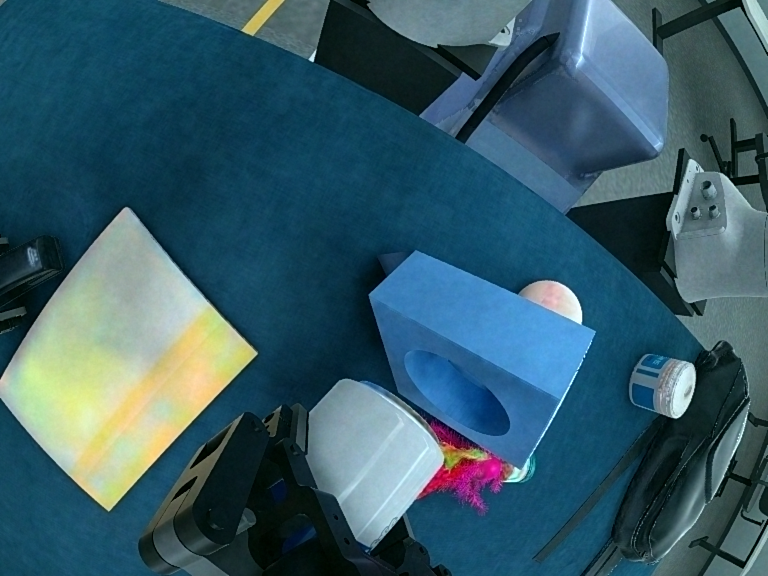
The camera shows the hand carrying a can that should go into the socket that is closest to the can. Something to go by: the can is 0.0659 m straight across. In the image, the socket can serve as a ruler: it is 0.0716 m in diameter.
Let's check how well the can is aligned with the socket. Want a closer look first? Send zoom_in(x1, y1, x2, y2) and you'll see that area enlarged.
zoom_in(270, 210, 620, 560)
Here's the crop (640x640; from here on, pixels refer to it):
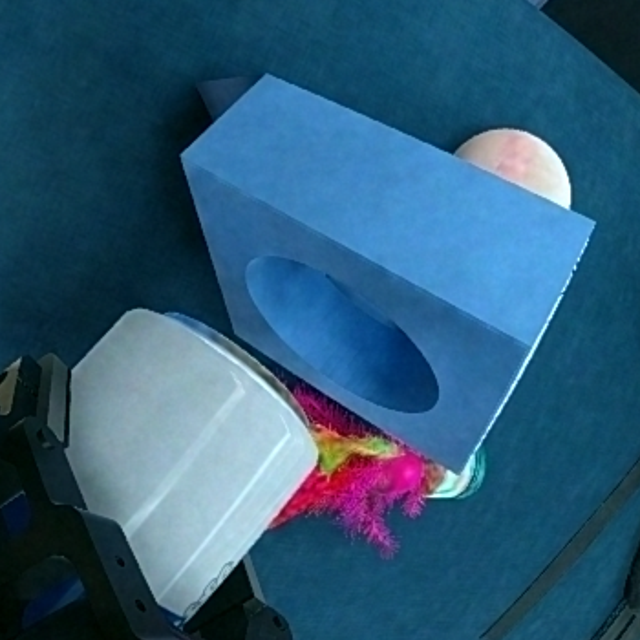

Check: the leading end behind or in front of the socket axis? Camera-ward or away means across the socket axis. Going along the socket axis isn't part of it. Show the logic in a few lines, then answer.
Leading end at (235, 372), socket at (337, 340)
Gap along the axis ≈ 30.2 mm
Pushed straight in, it lands at (301, 294)
Its miss has a component of 13.8 px toward the viewer
Scale that way ≈ 1.23 px/mm
Offset = 13.8 / 1.23 = 11.2 mm
So: In front

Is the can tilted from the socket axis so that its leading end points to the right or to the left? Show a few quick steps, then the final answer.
Leading end at (235, 372)
30 mm back along its center line: (164, 455)
If it were straight, that would be at (161, 453)
The difference has a component of 3.3 px to the right
At about 3.78 px/mm, that's 3.3 / 3.78 = 0.9 mm
Its rear end leans asin(0.9 / 30) = 2° that way, so its leading end points to the left
So: Left
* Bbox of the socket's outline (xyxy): [245, 256, 438, 412]
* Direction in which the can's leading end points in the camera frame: [0.63, -0.64, 0.44]
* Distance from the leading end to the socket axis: 20.3 mm
